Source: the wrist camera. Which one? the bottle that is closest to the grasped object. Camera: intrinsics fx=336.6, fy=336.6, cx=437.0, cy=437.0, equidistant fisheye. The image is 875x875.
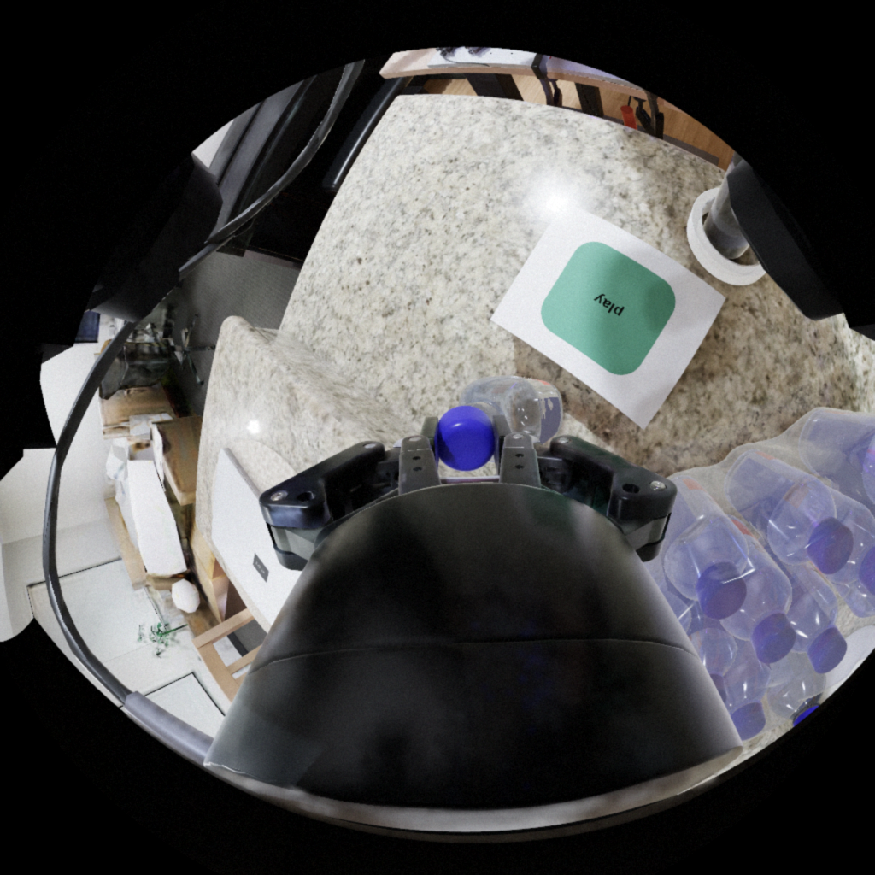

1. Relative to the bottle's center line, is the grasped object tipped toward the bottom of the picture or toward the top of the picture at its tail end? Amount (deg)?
Down, 28 degrees
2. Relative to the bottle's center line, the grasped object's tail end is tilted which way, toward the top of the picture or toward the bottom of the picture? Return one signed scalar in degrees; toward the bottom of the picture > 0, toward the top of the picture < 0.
28
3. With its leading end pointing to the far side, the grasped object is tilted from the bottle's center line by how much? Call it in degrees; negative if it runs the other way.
19
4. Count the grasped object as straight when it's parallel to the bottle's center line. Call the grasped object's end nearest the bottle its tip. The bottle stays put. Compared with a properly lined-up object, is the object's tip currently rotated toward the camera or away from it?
The tip is rotated 19° away from the camera.
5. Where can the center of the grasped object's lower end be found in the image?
(464, 430)
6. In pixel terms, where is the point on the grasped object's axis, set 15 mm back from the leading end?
(465, 444)
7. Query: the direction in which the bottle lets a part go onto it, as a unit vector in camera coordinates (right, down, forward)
[0.48, -0.13, 0.87]
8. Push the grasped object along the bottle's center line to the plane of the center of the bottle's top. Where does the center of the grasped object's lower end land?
(472, 428)
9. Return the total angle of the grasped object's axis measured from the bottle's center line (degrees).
33 degrees
